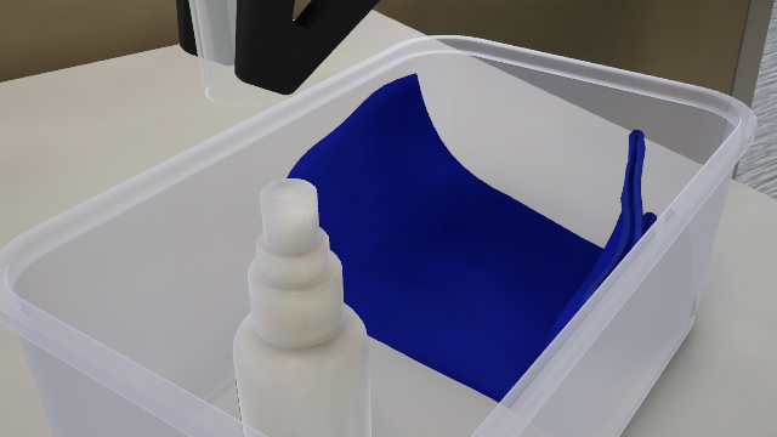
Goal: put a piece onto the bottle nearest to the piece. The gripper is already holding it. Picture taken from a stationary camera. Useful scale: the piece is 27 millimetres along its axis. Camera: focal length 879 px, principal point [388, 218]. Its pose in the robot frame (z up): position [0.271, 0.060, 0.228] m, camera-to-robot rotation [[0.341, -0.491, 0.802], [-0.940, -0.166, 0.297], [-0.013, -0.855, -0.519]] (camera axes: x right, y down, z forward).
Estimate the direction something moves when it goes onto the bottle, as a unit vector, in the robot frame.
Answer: [0.00, 0.00, -1.00]
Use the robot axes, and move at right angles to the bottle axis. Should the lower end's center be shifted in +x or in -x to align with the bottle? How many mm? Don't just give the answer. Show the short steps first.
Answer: Move right ≈ 6.2 mm, along [0.48, -0.88, 0.00]
Move away from the camera ≈ -5.3 mm, along [0.88, 0.48, 0.00]
x: 6.2 × 0.48 + -5.3 × 0.88 = -1.7 mm
Answer: -x, 1.7 mm
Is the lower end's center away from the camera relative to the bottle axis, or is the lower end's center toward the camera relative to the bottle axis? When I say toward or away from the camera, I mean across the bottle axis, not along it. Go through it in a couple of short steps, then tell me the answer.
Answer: Lower end at [252, 88], bottle at [288, 190]
Gap along the axis ≈ 24.2 mm
Pushed straight on, it lands at [261, 182]
Its miss has a component of 10.6 px away from the camera
Scale that way ≈ 2.01 px/mm
Offset = 10.6 / 2.01 = 5.3 mm
Answer: Away
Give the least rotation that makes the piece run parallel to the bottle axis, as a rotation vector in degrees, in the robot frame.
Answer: [1, 1, 0]
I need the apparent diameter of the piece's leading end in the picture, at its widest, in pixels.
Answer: 95 px
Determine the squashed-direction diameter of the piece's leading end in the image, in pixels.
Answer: 37 px
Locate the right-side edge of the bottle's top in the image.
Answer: [317, 187]
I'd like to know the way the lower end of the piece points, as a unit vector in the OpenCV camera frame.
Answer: [0.04, 0.85, 0.53]
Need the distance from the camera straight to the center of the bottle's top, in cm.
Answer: 21.1 cm
